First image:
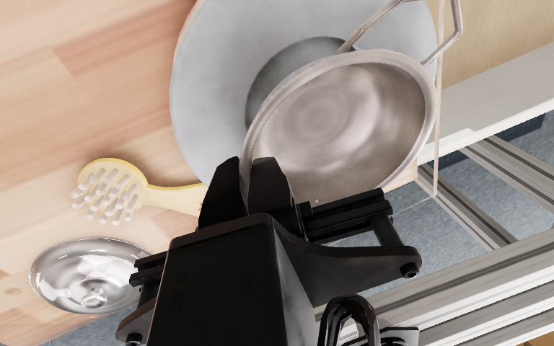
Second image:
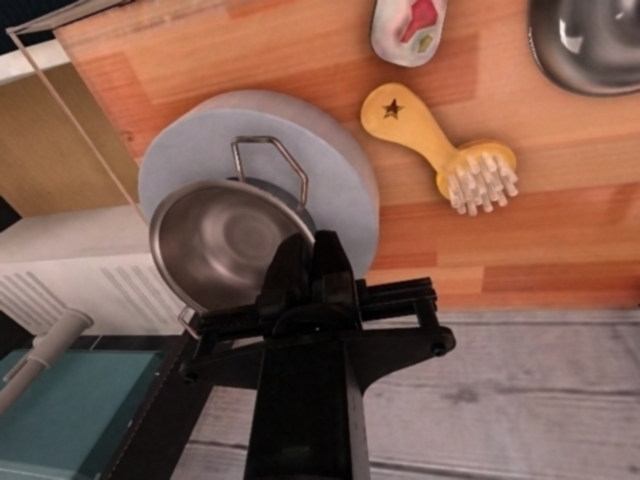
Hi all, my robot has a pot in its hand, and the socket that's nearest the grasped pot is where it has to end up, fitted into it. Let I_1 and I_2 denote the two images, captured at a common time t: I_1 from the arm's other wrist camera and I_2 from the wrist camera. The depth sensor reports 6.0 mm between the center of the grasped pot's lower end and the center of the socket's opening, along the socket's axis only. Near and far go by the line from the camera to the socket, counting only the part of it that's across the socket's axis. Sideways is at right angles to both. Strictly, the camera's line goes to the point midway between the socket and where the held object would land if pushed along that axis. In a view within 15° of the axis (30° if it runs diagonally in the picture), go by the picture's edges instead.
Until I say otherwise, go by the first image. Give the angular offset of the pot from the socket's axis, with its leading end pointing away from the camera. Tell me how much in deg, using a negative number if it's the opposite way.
-8

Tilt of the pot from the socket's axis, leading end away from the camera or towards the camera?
Towards
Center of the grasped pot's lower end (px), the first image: (317, 118)
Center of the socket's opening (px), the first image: (314, 113)
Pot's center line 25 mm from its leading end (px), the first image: (337, 147)
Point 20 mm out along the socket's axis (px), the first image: (328, 129)
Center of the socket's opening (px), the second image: (256, 232)
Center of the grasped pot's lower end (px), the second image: (253, 238)
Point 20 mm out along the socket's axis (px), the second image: (245, 254)
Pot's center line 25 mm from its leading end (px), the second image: (237, 261)
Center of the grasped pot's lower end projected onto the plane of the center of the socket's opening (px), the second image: (256, 232)
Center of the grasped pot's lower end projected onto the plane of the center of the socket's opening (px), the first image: (313, 114)

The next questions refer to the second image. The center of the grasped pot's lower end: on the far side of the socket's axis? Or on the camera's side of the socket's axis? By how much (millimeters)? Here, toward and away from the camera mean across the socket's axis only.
Camera's side, 0.7 mm

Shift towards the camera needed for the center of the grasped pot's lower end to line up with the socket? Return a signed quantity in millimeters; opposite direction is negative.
-0.7

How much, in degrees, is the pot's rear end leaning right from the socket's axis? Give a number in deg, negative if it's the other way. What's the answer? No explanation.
-5
